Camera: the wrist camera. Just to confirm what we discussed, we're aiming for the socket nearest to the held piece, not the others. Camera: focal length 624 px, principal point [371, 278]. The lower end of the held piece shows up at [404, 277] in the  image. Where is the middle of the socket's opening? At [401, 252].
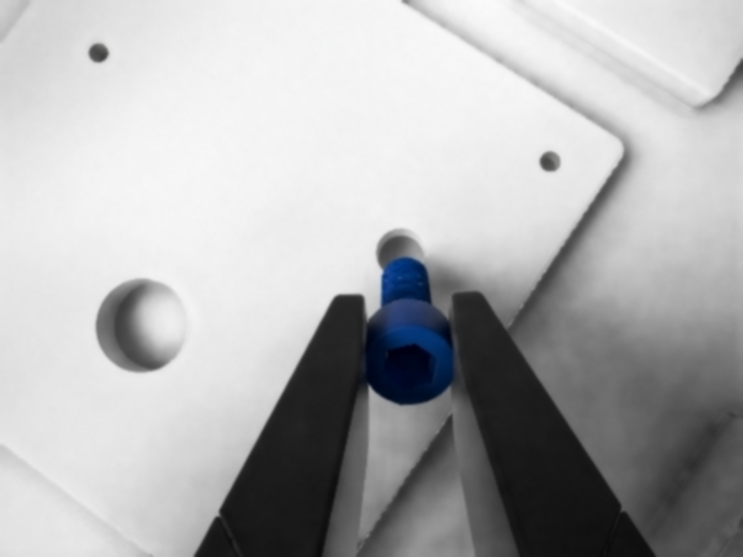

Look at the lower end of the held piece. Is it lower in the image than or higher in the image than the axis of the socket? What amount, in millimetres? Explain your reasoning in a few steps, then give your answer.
Leading end at [404, 277], socket at [401, 252]
Gap along the axis ≈ 5.4 mm
Pushed straight in, it lands at [404, 279]
Its miss has a component of 26.8 px down in the image
Scale that way ≈ 5.48 px/mm
Offset = 26.8 / 5.48 = 4.9 mm
Answer: Lower, 4.9 mm

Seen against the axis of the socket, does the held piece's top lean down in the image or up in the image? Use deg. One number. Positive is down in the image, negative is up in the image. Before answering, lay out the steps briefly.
Leading end at [404, 277]
20 mm back along its center line: [408, 336]
If it were straight, that would be at [405, 266]
The difference has a component of 68.9 px down in the image
At about 7.01 px/mm, that's 68.9 / 7.01 = 9.8 mm
Its top leans asin(9.8 / 20) = 29° that way, so its leading end points up in the image
Answer: +29
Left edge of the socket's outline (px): [376, 252]
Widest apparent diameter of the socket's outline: 49 px
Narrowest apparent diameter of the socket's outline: 48 px
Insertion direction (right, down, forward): [0.05, 0.07, 1.00]
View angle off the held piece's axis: 25°
